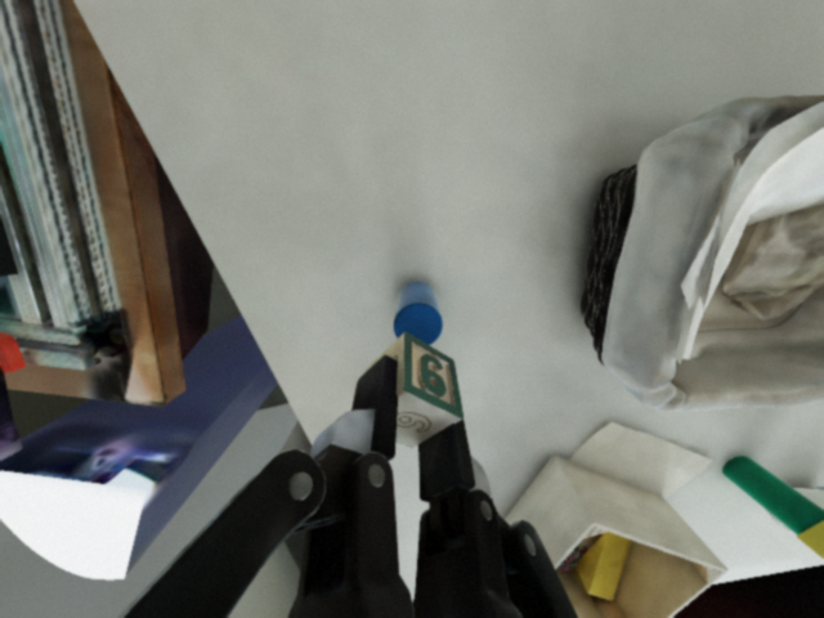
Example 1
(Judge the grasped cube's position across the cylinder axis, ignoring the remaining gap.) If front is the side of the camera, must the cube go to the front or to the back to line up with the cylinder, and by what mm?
To the front, 5.3 mm.
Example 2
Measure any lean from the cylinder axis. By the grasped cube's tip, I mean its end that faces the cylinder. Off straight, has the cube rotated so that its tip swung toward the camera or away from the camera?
Toward the camera
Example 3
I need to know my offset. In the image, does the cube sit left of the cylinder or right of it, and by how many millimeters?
Left of it, 4.6 mm
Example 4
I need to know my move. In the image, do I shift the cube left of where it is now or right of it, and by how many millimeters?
Right of it, 4.6 mm
